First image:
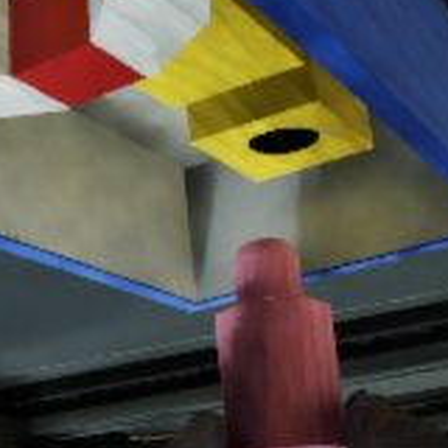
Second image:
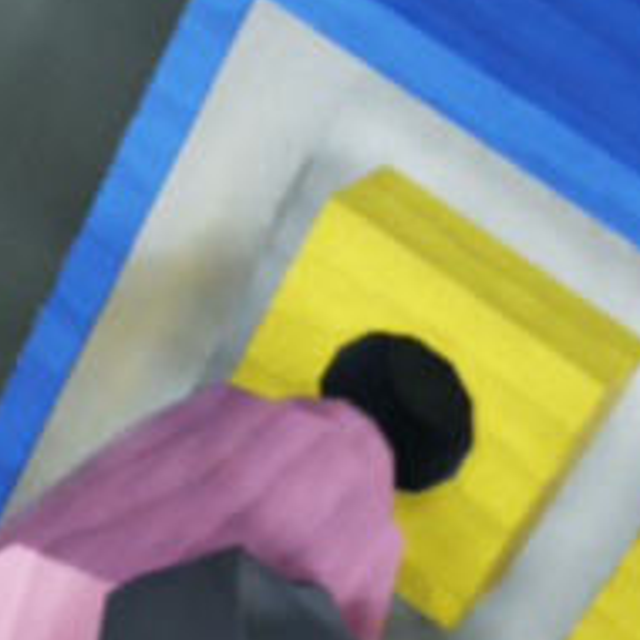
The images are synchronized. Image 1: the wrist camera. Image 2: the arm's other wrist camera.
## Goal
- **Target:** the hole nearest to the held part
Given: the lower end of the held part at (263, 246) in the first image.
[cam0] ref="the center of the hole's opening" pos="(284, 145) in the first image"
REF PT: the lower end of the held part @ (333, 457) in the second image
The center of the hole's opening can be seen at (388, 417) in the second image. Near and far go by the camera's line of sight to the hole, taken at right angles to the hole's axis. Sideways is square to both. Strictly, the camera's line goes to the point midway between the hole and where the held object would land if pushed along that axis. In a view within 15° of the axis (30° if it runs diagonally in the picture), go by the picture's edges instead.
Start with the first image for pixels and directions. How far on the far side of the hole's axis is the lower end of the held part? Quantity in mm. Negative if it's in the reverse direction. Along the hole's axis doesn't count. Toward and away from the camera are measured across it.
0.7
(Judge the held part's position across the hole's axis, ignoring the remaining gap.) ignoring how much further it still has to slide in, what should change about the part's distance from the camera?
make it closer
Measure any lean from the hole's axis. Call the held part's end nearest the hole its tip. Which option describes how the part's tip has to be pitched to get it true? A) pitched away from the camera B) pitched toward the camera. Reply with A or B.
B
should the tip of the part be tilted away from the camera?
no
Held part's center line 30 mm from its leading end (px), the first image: (286, 438)
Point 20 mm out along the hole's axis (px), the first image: (300, 265)
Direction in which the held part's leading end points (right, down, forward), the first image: [-0.11, -0.96, 0.27]
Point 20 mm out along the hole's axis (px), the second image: (247, 526)
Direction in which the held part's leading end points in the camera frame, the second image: [0.47, -0.32, 0.82]
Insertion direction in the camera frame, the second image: [0.50, -0.28, 0.82]
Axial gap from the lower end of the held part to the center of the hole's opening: 16.1 mm
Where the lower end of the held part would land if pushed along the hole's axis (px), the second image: (442, 373)
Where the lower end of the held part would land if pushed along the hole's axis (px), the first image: (252, 151)
